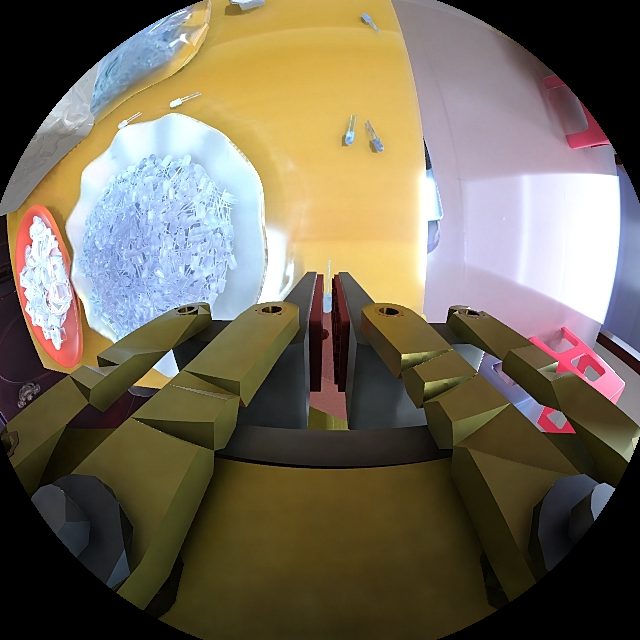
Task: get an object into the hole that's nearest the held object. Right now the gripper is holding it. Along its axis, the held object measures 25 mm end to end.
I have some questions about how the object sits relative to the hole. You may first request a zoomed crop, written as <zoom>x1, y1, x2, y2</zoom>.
<zoom>260, 230, 380, 350</zoom>
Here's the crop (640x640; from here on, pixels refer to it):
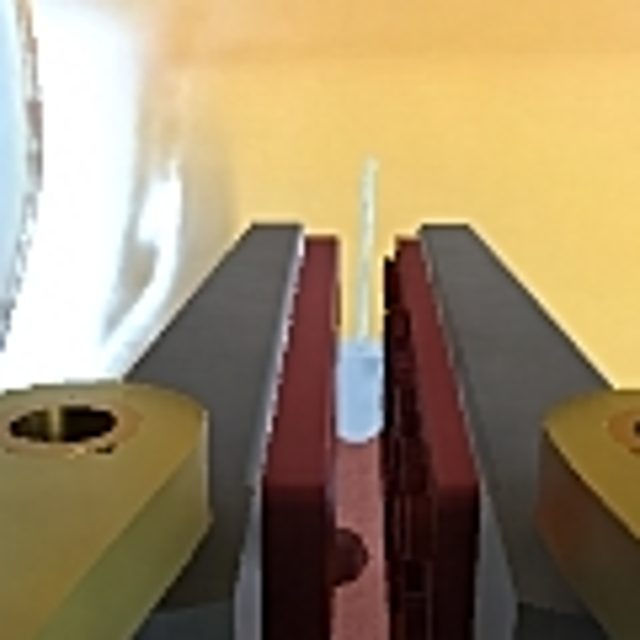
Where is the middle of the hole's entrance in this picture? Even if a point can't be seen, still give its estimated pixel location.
(327, 554)
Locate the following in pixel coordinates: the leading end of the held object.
(356, 439)
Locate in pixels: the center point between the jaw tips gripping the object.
(360, 360)
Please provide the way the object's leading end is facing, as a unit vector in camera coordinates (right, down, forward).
[-0.03, 0.92, 0.39]
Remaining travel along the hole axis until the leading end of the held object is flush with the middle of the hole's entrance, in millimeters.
11 mm
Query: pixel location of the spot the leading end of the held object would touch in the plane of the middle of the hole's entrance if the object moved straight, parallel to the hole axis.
(349, 523)
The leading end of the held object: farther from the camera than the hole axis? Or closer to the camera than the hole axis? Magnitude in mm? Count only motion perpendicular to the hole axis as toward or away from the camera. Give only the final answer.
Farther, 4 mm
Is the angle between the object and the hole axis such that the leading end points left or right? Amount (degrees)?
Right, 1°
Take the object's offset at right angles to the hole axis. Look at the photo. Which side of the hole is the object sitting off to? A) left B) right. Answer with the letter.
B
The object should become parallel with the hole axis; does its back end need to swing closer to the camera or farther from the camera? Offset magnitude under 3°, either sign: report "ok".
Closer
